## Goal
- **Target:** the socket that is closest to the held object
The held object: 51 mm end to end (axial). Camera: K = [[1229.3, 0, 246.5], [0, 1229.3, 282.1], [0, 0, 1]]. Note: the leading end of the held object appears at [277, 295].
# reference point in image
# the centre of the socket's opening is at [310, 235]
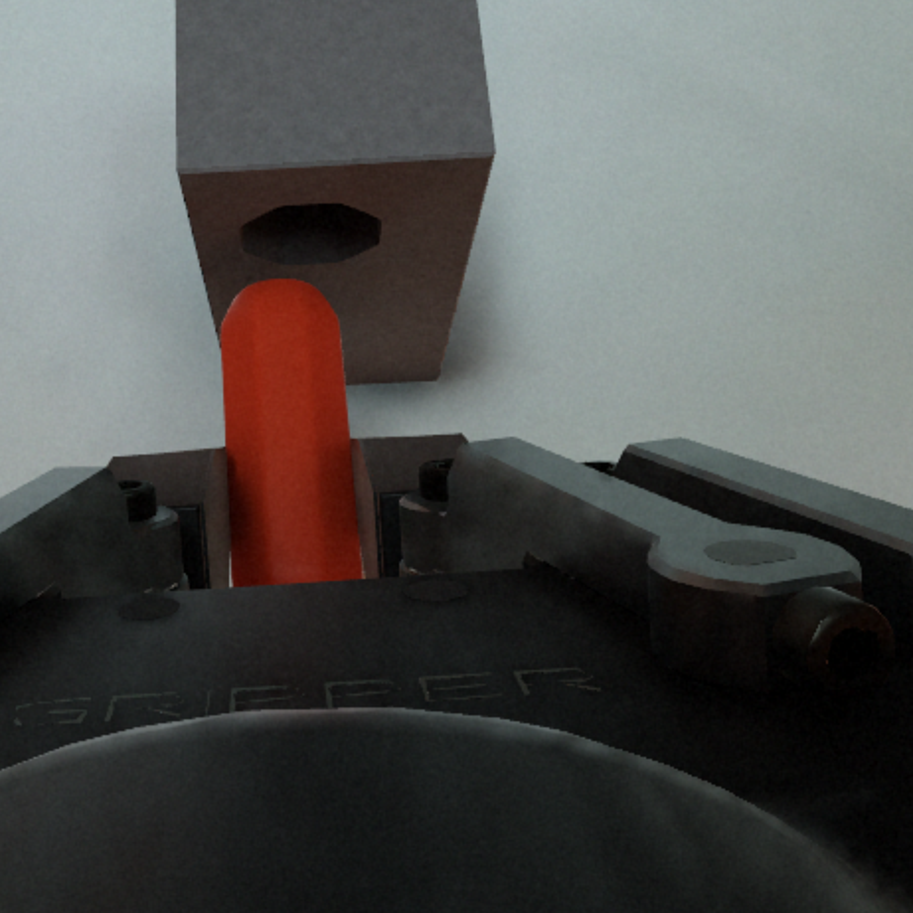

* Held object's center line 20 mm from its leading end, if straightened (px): [283, 422]
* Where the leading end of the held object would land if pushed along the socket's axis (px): [275, 247]
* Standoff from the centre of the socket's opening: 0.0081 m
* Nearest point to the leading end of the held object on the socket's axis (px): [313, 284]
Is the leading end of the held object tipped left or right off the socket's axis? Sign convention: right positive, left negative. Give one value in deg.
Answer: -1
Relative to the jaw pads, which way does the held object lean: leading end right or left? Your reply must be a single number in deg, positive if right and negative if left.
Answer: 0
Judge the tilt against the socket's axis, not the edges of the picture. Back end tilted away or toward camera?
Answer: toward
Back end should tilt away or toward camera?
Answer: away
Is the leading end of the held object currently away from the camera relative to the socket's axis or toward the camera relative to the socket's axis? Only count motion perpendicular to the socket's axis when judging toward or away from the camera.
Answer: Away
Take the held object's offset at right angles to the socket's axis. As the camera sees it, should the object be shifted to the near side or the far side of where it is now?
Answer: the near side
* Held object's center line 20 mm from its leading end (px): [286, 419]
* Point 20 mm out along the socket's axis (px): [317, 360]
